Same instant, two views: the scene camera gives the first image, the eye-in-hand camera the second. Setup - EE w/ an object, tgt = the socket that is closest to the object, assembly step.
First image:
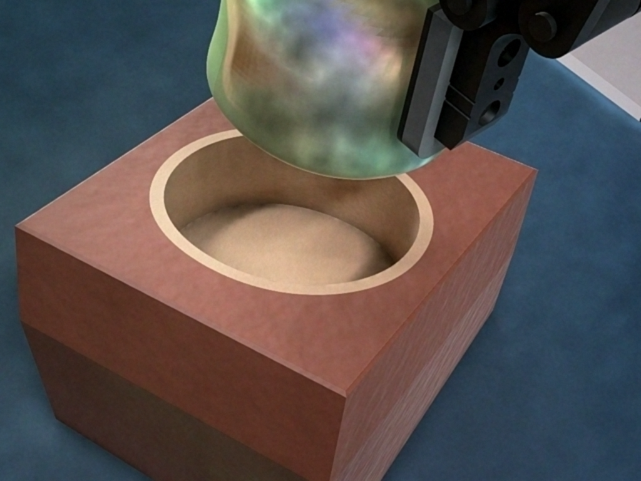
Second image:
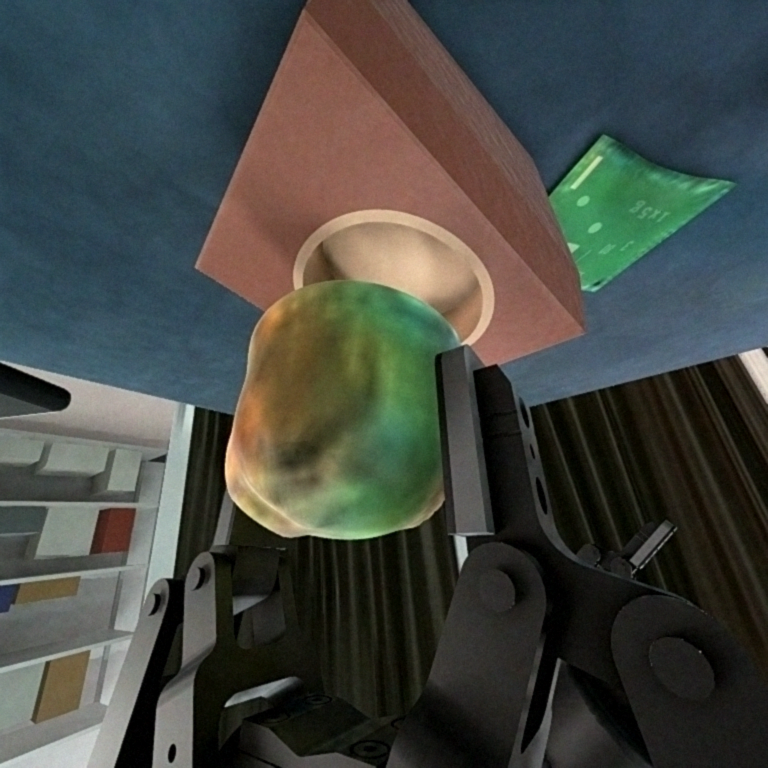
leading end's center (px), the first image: (332, 98)
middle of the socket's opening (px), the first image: (293, 202)
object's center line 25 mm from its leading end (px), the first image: (354, 12)
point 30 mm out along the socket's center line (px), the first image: (307, 100)
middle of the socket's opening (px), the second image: (389, 306)
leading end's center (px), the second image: (358, 356)
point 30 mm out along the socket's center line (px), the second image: (370, 374)
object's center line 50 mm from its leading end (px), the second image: (335, 535)
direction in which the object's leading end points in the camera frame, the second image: [0.06, -0.83, 0.55]
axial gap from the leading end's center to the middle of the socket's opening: 28.8 mm
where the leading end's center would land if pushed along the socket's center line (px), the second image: (379, 290)
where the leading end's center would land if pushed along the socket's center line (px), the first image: (317, 194)
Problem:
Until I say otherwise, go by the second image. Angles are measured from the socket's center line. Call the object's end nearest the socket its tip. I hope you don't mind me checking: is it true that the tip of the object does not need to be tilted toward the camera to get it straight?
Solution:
No
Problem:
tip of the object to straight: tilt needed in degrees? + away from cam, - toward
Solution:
-4°
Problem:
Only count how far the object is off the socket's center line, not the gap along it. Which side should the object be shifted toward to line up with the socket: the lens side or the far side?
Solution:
the far side
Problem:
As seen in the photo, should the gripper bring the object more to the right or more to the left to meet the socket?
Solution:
It should bring it more to the right.
